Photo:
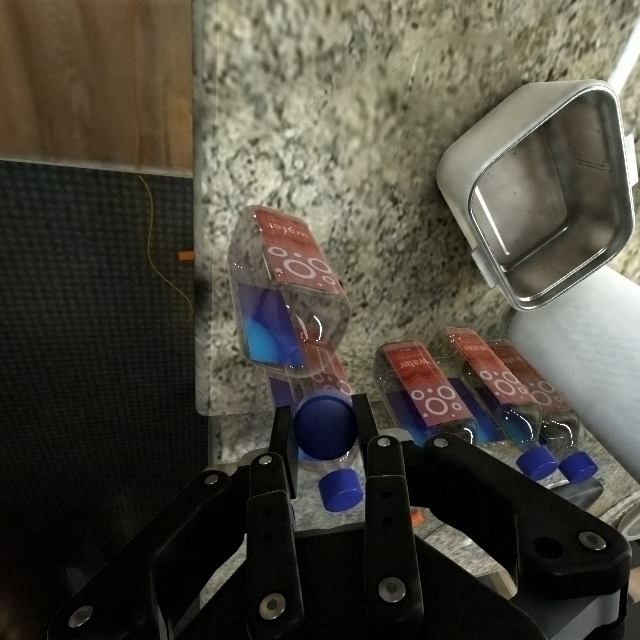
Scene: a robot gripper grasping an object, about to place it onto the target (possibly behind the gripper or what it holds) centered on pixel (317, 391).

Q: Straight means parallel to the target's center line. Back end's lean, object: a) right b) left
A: b
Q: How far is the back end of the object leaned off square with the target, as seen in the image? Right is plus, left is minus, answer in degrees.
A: -5°
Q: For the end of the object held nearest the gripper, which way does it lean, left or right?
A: left
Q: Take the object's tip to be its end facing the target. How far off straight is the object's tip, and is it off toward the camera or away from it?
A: 41°, away from the camera
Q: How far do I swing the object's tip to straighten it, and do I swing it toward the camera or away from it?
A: 41°, toward the camera
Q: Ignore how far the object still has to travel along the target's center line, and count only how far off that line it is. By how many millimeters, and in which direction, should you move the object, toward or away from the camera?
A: 5.4 mm toward the camera
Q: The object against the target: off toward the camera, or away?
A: away
